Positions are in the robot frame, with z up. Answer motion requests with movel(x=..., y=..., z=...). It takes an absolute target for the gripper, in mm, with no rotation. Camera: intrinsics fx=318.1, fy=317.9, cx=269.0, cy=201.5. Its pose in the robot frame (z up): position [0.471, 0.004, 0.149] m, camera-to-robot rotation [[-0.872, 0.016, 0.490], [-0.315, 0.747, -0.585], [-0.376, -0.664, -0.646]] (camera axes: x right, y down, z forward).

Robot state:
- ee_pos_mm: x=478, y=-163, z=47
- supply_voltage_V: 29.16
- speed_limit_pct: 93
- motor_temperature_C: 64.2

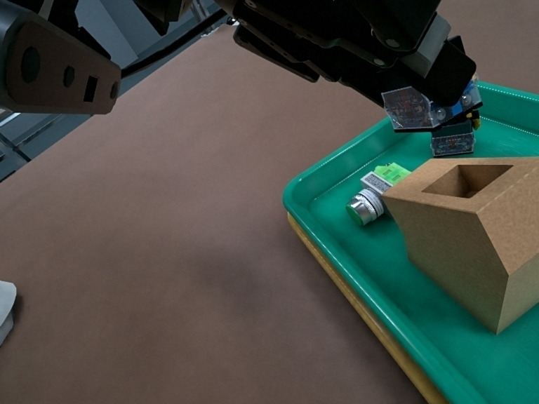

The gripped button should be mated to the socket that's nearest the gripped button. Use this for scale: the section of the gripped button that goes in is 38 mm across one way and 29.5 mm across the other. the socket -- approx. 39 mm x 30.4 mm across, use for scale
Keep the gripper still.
movel(x=478, y=-163, z=47)
